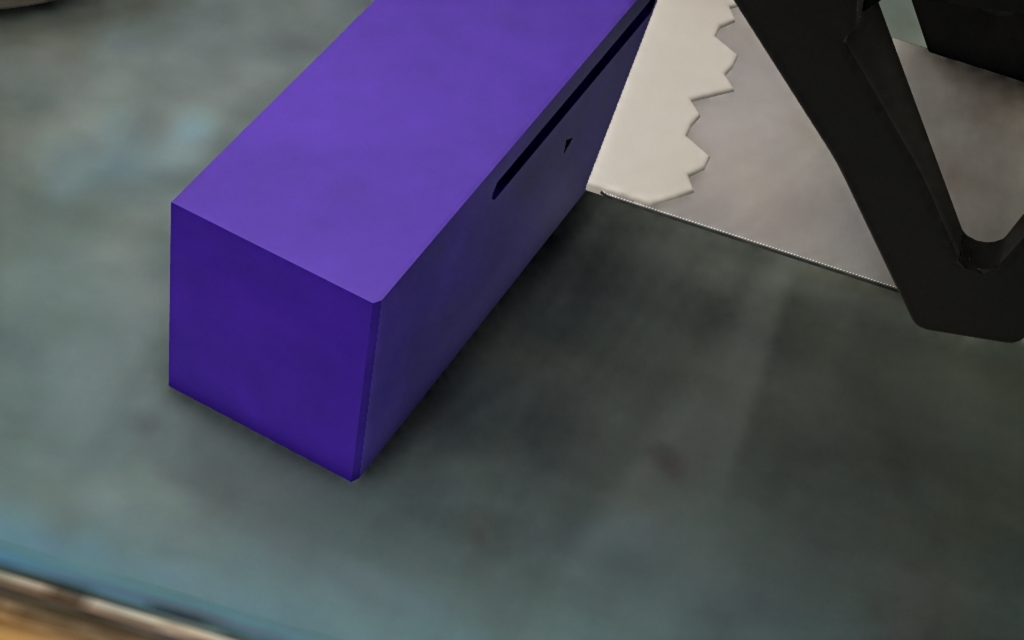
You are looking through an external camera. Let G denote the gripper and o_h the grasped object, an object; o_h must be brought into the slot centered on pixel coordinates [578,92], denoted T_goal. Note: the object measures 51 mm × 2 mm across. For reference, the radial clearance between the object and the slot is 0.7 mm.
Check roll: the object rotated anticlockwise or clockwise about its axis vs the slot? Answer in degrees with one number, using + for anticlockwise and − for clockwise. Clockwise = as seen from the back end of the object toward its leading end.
0
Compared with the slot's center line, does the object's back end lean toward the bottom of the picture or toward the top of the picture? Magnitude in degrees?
up, 7°
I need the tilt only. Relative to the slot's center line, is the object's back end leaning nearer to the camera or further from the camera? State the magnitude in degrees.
further, 11°
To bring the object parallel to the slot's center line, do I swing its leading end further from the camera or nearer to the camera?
further
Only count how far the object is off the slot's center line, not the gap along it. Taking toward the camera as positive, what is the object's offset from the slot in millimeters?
5.5 mm
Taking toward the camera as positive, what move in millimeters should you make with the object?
-5.5 mm
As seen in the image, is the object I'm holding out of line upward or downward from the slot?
upward
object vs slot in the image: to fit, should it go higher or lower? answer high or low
low
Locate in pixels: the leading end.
(629, 72)
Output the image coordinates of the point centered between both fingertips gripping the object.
(978, 203)
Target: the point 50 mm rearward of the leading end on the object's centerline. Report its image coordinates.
(967, 180)
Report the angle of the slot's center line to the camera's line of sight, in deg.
75°
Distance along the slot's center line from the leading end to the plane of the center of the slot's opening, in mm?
7.1 mm
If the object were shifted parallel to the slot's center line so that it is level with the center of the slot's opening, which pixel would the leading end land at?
(586, 52)
